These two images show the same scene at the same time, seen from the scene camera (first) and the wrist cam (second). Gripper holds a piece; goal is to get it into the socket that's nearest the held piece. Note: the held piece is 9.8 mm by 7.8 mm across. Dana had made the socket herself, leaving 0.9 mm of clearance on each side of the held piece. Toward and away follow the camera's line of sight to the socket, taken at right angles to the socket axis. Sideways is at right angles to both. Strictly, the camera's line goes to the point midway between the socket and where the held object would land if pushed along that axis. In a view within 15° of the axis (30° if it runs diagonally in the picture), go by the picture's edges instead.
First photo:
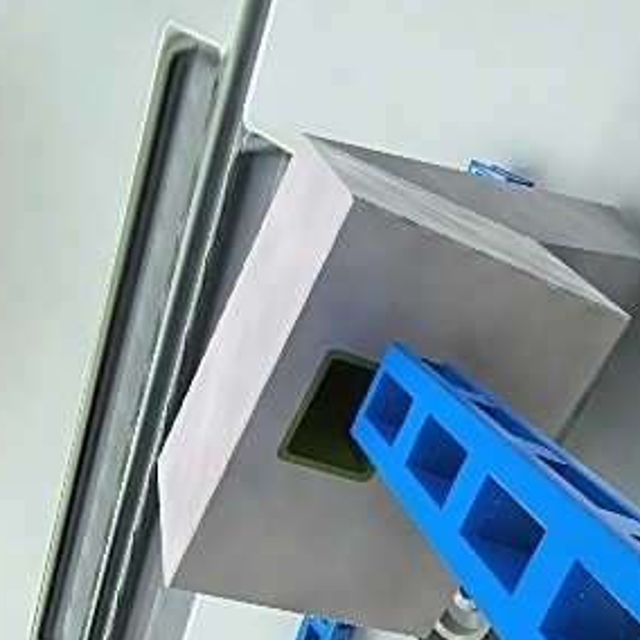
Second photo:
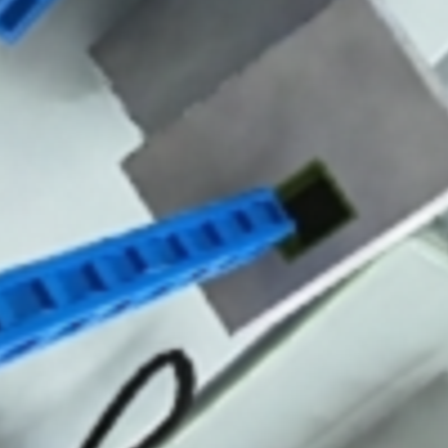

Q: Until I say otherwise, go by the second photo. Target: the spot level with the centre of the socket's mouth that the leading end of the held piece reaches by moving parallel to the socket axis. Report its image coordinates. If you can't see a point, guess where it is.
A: (266, 223)
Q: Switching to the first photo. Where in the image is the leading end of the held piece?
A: (403, 399)
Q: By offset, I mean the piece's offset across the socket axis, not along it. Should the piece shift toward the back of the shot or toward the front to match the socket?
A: Toward the back
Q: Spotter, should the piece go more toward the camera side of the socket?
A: No
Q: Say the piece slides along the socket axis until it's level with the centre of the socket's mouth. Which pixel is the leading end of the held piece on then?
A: (390, 376)
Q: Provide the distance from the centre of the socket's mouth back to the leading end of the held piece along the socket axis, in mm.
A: 4.8 mm
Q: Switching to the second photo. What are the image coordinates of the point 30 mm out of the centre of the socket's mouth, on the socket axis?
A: (252, 212)
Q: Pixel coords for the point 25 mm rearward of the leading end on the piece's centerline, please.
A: (191, 248)
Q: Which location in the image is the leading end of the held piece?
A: (258, 223)
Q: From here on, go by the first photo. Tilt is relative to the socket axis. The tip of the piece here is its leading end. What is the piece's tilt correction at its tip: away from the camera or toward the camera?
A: The tip needs 8° toward the camera.
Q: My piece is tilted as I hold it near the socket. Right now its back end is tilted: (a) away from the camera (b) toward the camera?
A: b
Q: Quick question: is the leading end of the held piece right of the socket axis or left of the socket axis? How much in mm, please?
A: right, 5.6 mm
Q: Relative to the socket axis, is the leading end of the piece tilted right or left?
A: left
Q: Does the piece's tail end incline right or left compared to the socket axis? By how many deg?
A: right, 6°
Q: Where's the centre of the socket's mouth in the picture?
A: (350, 418)
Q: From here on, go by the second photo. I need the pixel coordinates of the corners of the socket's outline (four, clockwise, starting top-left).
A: (255, 207), (316, 163), (351, 215), (289, 257)
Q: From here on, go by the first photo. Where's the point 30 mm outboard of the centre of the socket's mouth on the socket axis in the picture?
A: (442, 627)
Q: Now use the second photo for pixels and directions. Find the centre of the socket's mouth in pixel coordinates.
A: (303, 211)
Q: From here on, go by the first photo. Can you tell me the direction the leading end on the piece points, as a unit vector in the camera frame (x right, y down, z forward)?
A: [-0.28, -0.32, 0.90]
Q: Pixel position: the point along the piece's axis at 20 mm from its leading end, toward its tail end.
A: (489, 486)
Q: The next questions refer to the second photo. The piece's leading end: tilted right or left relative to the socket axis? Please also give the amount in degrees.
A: right, 7°
